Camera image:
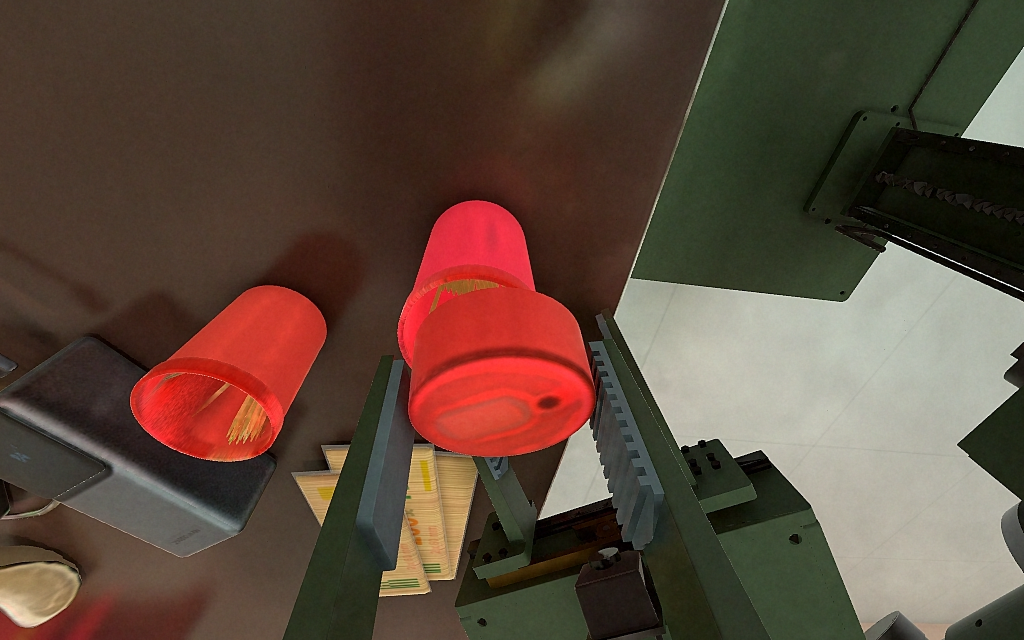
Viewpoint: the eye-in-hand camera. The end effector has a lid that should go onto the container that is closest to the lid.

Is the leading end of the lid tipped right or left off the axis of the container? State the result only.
Left
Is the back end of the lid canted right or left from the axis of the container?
Right
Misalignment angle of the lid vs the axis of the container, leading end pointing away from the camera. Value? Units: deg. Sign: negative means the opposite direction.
-11.7
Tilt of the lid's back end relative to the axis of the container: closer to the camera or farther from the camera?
Farther
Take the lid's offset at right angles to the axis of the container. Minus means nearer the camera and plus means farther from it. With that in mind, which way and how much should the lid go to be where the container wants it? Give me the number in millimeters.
+1 mm
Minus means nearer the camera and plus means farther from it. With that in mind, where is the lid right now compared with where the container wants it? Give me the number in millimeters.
-1 mm
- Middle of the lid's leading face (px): [499, 350]
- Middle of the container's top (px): [473, 341]
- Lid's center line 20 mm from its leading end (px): [503, 406]
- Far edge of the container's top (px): [474, 396]
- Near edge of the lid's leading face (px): [502, 287]
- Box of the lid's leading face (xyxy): [414, 287, 580, 397]
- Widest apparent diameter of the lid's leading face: 167 px
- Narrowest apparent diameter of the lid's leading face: 110 px
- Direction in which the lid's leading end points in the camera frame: [-0.08, -0.70, 0.70]
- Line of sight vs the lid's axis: 49.4°
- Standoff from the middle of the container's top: 6 mm
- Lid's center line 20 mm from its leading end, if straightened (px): [500, 396]
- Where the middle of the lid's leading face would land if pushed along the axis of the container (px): [498, 339]
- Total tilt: 11.9°
